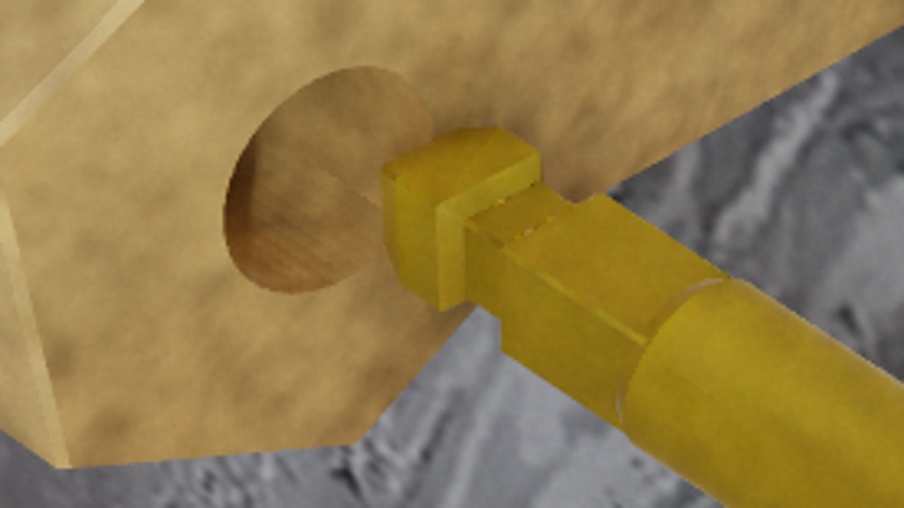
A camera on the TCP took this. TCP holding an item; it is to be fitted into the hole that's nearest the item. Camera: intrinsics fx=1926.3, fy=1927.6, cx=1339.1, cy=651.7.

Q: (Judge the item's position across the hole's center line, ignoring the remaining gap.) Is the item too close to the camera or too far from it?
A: Too far
